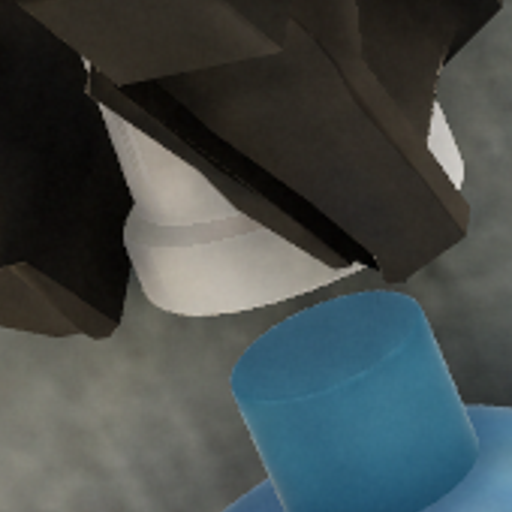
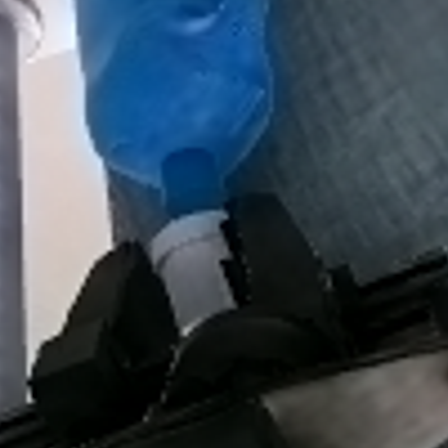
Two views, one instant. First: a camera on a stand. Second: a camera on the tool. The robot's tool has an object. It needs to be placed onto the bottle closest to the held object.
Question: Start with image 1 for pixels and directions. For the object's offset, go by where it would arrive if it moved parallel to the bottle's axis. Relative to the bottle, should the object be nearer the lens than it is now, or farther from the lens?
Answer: Nearer
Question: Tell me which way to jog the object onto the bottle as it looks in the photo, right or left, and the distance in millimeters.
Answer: Left, 2 millimeters
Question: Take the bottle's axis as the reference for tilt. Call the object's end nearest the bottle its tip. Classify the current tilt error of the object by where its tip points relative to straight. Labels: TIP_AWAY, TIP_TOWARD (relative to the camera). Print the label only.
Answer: TIP_TOWARD
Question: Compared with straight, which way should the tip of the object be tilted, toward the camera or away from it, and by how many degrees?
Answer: Away from the camera, 4.2°
